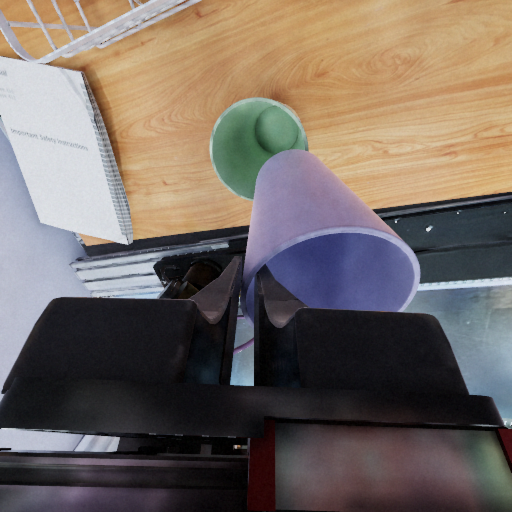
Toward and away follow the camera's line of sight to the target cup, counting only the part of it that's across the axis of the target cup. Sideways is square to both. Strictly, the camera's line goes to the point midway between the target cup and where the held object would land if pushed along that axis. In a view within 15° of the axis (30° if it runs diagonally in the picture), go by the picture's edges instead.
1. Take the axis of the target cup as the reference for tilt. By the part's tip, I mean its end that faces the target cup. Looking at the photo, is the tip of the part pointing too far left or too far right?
It's pointing too far left.

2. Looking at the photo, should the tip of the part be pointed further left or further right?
It should be pointed further right.

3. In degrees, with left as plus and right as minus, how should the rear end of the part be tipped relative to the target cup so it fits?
+15.3°

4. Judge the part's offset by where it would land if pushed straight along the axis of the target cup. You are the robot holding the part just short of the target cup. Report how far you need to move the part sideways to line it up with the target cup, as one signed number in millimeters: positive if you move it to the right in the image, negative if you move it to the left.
-37 mm

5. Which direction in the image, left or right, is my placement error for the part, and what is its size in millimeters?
Right, 37 mm

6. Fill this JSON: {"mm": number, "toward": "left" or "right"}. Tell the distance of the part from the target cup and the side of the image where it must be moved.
{"mm": 37, "toward": "left"}

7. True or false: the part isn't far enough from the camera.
False
